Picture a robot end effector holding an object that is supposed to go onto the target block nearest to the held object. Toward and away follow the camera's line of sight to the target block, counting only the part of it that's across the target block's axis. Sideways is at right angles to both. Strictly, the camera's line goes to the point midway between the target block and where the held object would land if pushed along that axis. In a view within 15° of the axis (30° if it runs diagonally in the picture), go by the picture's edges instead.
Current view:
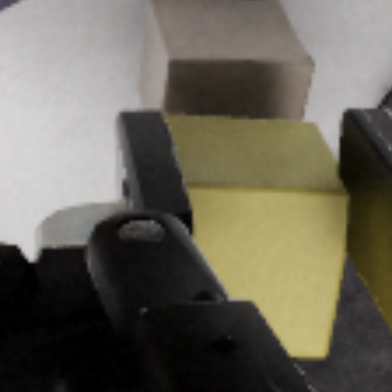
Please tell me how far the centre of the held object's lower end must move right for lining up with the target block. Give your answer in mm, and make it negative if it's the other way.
7.7
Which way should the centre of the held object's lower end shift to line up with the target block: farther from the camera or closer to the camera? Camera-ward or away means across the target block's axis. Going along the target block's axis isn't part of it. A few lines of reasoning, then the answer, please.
Leading end at [221, 193], target block at [234, 113]
Gap along the axis ≈ 12.9 mm
Pushed straight on, it lands at [206, 154]
Its miss has a component of 27.4 px farther from the camera
Scale that way ≈ 4.6 px/mm
Offset = 27.4 / 4.6 = 6.0 mm
=> Closer
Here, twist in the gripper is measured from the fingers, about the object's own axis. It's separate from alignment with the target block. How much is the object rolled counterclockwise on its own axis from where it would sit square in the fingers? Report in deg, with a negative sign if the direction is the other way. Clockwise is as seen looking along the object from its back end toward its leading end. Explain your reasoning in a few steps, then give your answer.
Across its leading end, its midline runs from [137, 188] to [304, 197]
Square in the fingers, that would run from [136, 196] to [305, 189]
So it's rolled about 6° clockwise
=> -6
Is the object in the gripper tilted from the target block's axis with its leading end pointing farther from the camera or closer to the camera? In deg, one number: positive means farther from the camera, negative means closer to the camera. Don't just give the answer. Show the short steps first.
If it were straight, the object would be seen about 36° from end-on
It's seen about 28° from end-on
Its back end leans 36 - 28 = 8° closer to the camera, so its leading end points farther from the camera
=> 8
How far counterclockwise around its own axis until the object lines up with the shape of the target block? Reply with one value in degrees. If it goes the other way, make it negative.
0
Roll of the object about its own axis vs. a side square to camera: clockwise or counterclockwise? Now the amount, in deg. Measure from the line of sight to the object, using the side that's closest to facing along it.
Clockwise, 26 deg
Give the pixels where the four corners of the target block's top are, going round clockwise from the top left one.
[168, 56], [317, 62], [295, 167], [153, 162]
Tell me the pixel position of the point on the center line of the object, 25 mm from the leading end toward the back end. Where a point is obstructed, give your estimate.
[249, 263]
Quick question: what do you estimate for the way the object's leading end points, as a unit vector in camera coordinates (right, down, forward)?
[-0.03, -0.34, 0.94]
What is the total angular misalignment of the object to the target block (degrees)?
8 deg
